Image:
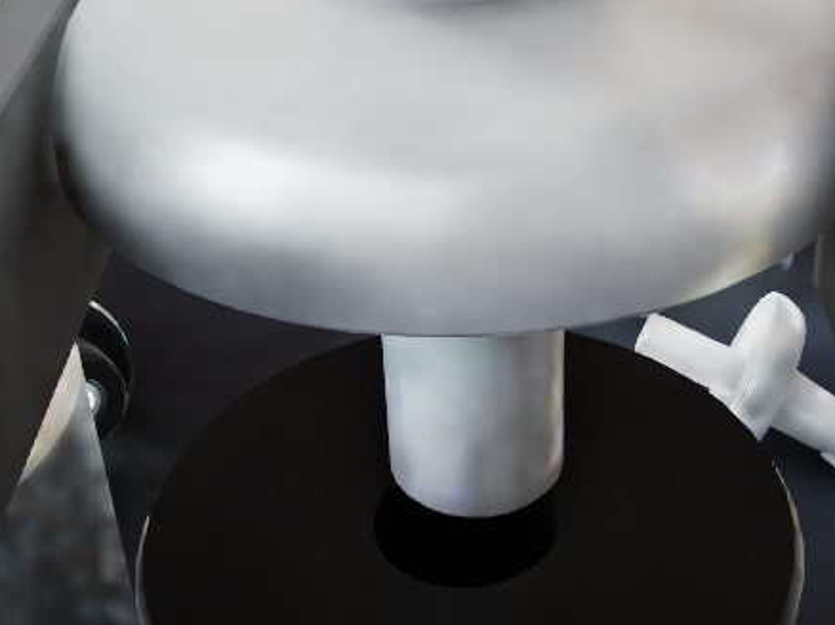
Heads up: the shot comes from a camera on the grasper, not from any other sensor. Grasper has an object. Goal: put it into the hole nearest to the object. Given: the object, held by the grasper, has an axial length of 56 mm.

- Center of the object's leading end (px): (477, 467)
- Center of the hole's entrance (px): (466, 519)
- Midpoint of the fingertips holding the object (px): (464, 107)
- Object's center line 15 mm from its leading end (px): (469, 199)
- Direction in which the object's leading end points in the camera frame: [0.03, 0.87, 0.48]
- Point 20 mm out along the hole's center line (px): (447, 182)
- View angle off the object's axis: 52 deg
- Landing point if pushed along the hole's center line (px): (479, 516)
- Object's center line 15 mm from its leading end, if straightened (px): (463, 212)

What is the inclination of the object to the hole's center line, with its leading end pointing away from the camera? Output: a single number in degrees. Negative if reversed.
-4

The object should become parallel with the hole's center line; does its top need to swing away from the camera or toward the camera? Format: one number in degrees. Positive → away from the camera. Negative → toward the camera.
-4

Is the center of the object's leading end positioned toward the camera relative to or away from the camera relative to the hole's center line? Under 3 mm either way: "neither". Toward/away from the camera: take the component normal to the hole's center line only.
neither
